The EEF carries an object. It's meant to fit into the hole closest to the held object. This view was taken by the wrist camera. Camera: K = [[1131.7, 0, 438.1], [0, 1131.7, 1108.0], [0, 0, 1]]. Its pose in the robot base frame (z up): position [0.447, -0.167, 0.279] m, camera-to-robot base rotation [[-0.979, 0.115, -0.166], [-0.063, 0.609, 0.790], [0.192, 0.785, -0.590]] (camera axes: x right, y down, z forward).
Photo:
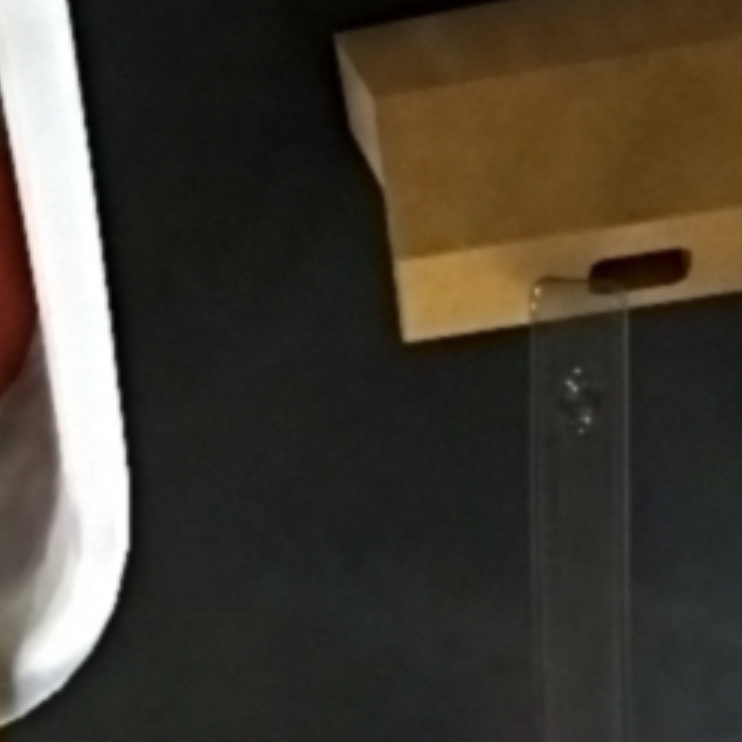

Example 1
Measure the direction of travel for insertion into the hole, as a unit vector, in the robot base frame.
[-0.03, -0.45, -0.89]
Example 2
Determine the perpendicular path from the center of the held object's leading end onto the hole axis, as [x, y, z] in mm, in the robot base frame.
[-10.0, -1.5, 1.1]
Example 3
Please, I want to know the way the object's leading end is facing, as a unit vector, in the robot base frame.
[-0.13, -0.52, -0.84]
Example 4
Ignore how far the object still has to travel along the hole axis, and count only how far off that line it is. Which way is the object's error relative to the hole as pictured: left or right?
Left
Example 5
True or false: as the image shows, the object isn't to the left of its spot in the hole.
False
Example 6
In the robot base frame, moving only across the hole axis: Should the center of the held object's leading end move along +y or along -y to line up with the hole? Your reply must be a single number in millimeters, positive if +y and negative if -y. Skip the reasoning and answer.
-1.5
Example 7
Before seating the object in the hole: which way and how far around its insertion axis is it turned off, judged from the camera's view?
clockwise 7°
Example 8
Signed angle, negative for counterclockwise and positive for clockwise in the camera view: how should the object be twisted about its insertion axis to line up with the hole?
-7°
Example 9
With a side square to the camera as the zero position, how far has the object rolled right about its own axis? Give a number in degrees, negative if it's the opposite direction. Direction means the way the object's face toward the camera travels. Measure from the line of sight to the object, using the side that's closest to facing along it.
+12
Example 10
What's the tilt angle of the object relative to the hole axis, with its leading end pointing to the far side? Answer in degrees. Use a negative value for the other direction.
-2
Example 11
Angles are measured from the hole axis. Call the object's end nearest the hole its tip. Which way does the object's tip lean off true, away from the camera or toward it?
Toward
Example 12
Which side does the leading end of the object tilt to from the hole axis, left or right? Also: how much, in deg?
right, 7°
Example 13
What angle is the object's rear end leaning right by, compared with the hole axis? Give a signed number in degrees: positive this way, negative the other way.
-7
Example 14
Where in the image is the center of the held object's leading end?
(579, 287)
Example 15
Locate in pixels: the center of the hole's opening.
(639, 272)
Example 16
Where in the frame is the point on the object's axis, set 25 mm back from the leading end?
(582, 430)
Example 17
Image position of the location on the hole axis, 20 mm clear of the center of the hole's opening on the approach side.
(657, 377)
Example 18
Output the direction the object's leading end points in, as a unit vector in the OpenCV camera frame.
[-0.01, -0.99, 0.10]
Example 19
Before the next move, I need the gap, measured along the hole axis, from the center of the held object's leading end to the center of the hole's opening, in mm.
1.5 mm
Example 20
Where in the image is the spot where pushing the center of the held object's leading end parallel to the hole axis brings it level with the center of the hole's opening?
(577, 280)
